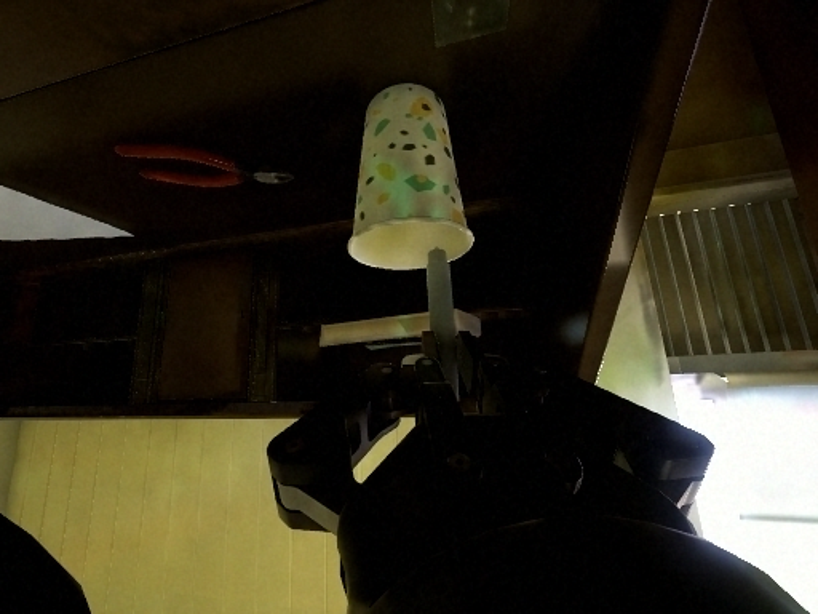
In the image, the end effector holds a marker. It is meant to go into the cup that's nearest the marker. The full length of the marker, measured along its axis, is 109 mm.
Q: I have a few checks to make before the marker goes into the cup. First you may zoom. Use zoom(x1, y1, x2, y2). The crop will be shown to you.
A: zoom(220, 90, 550, 420)
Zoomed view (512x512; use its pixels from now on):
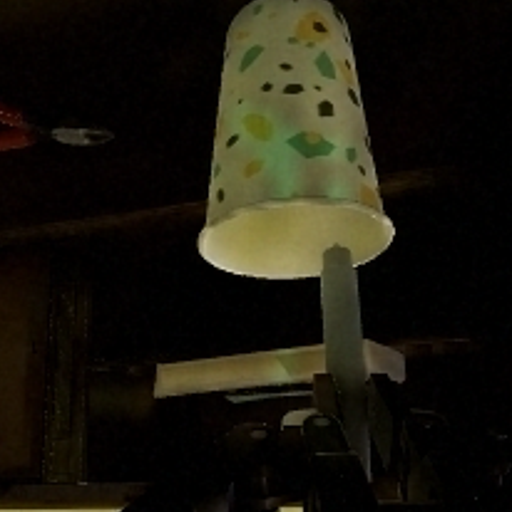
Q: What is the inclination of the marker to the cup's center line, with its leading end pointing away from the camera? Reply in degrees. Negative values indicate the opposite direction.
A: 15
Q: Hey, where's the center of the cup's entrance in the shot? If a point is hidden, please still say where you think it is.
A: (296, 247)
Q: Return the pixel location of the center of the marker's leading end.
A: (335, 243)
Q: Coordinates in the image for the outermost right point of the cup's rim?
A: (387, 241)
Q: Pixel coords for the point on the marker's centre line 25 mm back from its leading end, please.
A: (339, 291)
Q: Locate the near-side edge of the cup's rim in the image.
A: (288, 205)
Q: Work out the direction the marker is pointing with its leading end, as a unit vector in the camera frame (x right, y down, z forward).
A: [-0.02, -0.91, 0.41]
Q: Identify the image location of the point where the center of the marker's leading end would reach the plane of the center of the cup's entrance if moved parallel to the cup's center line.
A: (335, 243)
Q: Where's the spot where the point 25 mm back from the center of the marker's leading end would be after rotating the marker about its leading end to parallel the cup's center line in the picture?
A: (339, 296)
